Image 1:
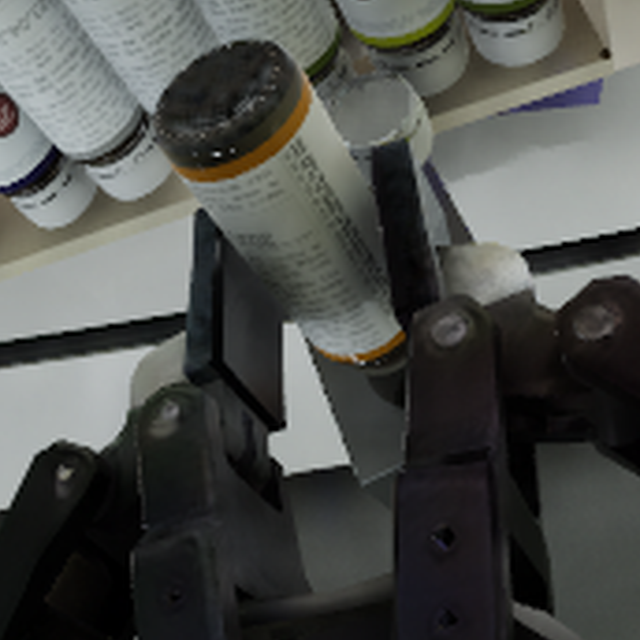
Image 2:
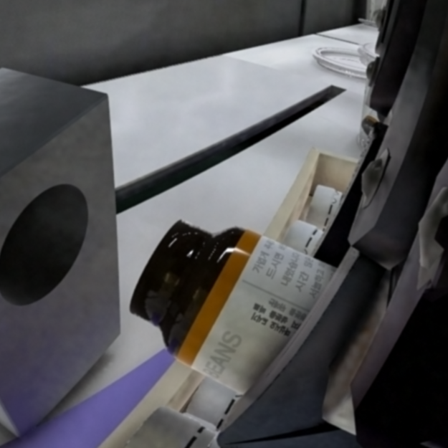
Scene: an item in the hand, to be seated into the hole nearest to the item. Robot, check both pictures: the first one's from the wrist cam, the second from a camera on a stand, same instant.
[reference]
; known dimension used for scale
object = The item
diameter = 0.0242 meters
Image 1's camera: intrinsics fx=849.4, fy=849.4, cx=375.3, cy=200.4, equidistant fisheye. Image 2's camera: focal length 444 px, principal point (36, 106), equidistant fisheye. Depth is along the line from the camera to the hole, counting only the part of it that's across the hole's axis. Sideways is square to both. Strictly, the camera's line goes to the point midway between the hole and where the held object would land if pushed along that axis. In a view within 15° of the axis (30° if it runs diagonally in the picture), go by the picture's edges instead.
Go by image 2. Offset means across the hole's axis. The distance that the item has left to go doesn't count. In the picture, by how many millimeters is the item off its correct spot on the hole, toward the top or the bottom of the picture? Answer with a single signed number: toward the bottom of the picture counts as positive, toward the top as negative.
-5.8 mm
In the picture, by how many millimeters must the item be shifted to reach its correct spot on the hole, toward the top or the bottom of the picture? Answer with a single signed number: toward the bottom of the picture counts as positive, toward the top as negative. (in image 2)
+5.8 mm
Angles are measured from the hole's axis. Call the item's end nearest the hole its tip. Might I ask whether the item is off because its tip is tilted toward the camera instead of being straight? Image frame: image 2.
Yes
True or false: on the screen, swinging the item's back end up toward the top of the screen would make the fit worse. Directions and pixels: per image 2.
False
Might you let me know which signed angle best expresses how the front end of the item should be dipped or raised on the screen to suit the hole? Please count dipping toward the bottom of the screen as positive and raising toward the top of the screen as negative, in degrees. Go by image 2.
+3°
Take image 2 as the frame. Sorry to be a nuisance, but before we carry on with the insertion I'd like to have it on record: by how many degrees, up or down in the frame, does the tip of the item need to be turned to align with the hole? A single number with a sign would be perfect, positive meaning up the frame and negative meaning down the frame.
-3°
